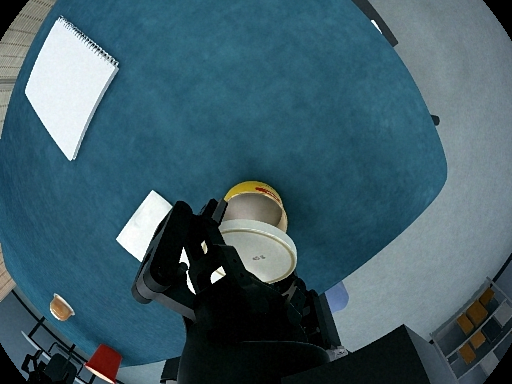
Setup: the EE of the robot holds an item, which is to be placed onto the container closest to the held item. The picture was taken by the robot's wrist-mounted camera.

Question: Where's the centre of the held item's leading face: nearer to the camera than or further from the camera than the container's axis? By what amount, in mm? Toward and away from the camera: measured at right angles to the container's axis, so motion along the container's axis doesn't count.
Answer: 1.4 mm further

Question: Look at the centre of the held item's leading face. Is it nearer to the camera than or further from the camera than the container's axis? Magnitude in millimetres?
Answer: 1.4 mm further

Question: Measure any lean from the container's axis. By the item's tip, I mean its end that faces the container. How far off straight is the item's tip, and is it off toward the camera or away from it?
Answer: 17°, toward the camera

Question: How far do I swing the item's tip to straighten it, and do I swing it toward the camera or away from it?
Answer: 17°, away from the camera

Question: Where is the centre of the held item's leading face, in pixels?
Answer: (249, 252)

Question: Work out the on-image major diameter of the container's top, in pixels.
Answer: 72

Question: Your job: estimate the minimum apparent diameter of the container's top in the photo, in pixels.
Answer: 63

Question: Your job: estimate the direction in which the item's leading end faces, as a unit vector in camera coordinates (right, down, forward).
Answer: [0.11, -0.58, 0.80]

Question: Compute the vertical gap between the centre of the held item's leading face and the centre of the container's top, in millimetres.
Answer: 44.6

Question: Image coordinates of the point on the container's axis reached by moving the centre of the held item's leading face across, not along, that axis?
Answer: (249, 251)

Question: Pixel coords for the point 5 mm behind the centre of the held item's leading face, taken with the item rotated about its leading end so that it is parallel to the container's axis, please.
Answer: (248, 256)

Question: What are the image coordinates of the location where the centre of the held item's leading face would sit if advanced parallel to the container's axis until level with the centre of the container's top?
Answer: (251, 226)

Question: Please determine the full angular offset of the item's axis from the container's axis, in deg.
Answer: 18
